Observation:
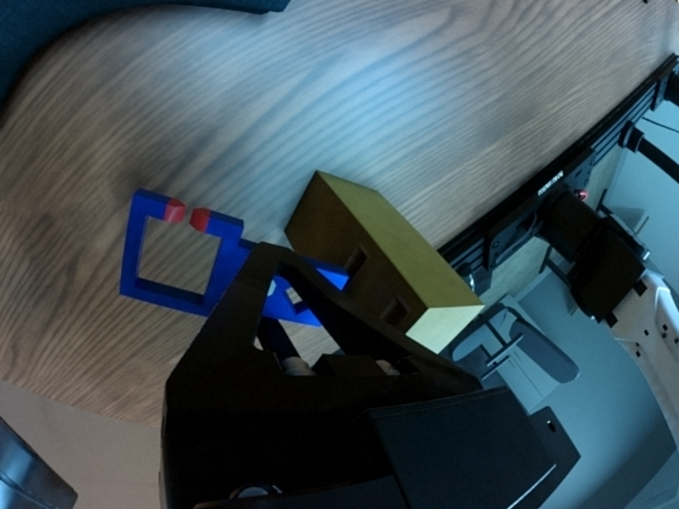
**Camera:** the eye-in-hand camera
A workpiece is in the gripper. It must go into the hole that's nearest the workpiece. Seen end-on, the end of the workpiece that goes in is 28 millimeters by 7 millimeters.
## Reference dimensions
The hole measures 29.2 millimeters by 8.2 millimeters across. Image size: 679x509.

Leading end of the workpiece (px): (332, 298)
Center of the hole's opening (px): (345, 276)
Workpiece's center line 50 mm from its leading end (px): (216, 270)
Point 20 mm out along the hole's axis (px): (309, 272)
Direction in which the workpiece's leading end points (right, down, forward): [0.85, 0.26, 0.45]
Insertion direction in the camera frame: [0.76, 0.11, 0.64]
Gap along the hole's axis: 7.1 mm
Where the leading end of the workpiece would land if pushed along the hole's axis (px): (344, 298)
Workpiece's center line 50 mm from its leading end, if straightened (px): (219, 293)
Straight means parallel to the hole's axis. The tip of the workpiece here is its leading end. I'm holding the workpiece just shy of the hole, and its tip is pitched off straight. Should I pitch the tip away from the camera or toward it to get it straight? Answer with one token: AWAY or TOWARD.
AWAY
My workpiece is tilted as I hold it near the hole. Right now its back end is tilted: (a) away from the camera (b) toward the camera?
a
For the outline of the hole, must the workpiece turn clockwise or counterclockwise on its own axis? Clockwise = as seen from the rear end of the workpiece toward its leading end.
Clockwise
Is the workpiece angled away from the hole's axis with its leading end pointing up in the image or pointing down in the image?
Down
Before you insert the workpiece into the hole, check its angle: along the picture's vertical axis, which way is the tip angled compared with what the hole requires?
Down
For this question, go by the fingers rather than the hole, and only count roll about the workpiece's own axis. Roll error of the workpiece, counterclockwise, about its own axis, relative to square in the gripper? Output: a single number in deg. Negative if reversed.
+7
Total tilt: 15°
